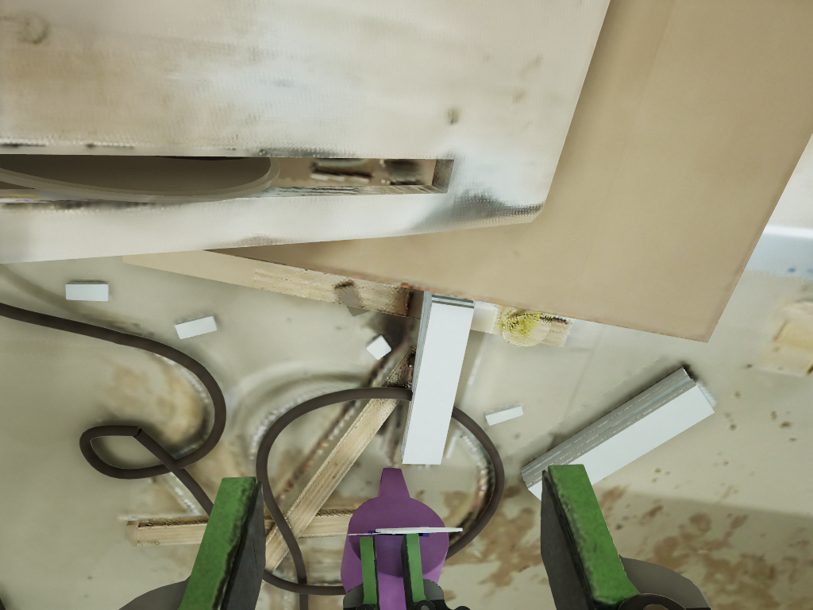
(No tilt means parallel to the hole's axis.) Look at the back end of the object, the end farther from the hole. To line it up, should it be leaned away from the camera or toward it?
Away
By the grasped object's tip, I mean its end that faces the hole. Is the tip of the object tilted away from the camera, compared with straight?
Yes
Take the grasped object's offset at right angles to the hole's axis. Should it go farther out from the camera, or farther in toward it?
Farther in toward the camera, 1.8 mm.
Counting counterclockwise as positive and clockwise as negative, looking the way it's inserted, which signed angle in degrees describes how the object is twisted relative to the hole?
2°
